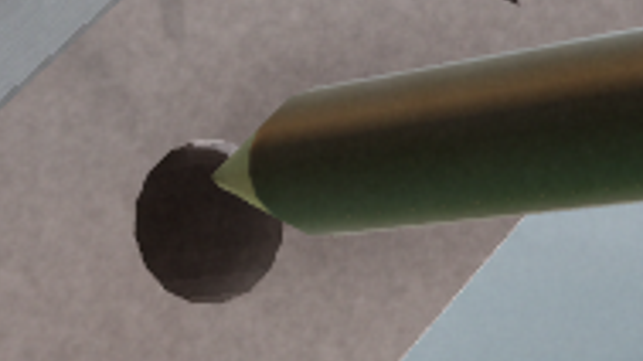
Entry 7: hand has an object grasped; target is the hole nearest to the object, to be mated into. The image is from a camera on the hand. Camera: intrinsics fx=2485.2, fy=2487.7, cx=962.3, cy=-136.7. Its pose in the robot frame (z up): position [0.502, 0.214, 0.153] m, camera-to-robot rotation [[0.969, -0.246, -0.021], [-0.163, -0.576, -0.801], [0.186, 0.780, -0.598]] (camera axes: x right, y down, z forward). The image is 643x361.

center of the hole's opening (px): [210, 221]
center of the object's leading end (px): [218, 177]
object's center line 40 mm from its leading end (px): [623, 117]
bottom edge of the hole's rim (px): [221, 303]
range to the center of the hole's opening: 16.4 cm
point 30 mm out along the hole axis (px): [487, 180]
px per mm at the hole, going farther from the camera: 14.7
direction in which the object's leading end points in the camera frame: [-0.72, 0.16, 0.68]
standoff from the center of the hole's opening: 2.5 mm
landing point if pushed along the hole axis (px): [198, 180]
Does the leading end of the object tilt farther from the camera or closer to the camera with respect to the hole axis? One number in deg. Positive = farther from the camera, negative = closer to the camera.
-1
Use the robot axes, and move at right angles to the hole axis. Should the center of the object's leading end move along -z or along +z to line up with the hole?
+z
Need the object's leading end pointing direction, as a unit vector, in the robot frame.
[-0.75, -0.52, -0.41]
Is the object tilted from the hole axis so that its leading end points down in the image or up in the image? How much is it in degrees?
up, 1 deg
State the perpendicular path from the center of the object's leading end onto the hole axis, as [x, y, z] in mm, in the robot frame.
[0.1, -1.7, 2.1]
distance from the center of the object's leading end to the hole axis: 2.7 mm
